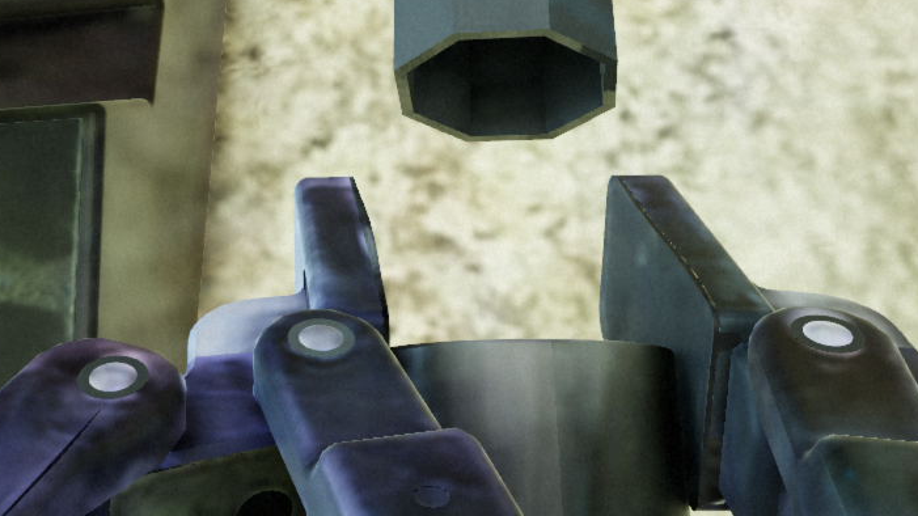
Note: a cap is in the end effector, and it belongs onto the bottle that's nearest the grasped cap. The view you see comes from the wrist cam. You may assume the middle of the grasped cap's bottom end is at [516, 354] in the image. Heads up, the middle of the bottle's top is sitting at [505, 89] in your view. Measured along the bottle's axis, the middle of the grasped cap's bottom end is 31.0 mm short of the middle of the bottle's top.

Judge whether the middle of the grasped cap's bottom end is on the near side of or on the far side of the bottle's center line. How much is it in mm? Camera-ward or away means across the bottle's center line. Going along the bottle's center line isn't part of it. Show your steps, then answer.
Leading end at [516, 354], bottle at [505, 89]
Gap along the axis ≈ 31.0 mm
Pushed straight on, it lands at [506, 103]
Its miss has a component of 14.1 px to the far side
Scale that way ≈ 4.32 px/mm
Offset = 14.1 / 4.32 = 3.3 mm
Answer: 3.3 mm to the far side
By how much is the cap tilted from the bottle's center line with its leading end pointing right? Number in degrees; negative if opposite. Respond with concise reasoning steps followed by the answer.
Leading end at [516, 354]
10 mm back along its center line: [522, 451]
If it were straight, that would be at [520, 447]
The difference has a component of 2.1 px right
At about 9.9 px/mm, that's 2.1 / 9.9 = 0.2 mm
Its back end leans asin(0.2 / 10) = 1° that way, so its leading end points left
Answer: -1
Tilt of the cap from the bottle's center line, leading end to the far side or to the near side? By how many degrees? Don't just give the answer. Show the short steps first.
If it were straight, the cap would be seen about 70° from end-on
It's seen about 85° from end-on
Its back end leans 85 - 70 = 15° to the far side, so its leading end points to the near side
Answer: 15° to the near side
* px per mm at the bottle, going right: 8.8
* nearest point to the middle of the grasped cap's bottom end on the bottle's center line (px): [515, 342]
